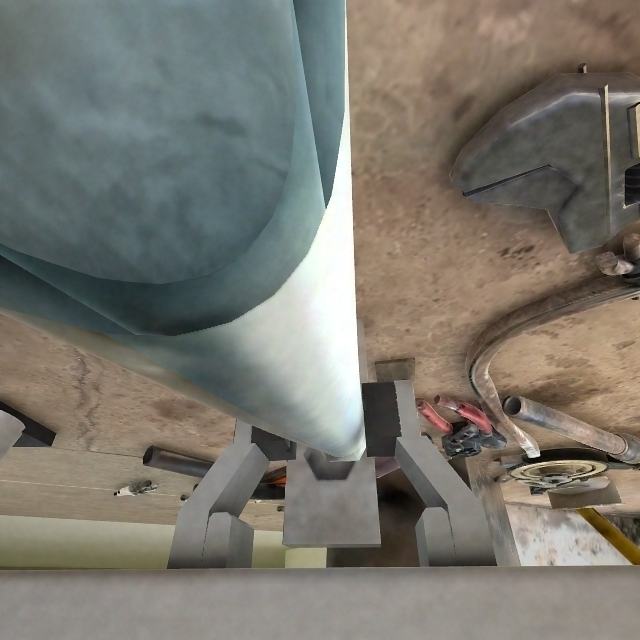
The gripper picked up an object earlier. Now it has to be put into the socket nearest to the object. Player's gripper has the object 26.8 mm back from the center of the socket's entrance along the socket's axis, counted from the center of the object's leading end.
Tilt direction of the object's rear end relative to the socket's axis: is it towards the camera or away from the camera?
Towards
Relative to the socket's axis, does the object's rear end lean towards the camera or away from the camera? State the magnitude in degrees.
Towards, 13.1°
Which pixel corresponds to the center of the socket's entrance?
(331, 453)
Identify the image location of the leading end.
(344, 435)
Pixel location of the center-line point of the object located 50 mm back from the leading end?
(336, 423)
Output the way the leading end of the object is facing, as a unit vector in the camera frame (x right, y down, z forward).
[0.12, 0.37, 0.92]
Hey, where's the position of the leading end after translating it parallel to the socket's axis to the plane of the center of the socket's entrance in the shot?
(347, 451)
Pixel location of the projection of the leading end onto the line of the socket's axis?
(325, 438)
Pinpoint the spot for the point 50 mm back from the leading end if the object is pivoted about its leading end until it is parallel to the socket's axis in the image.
(334, 392)
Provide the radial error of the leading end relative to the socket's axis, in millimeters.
9.2 mm
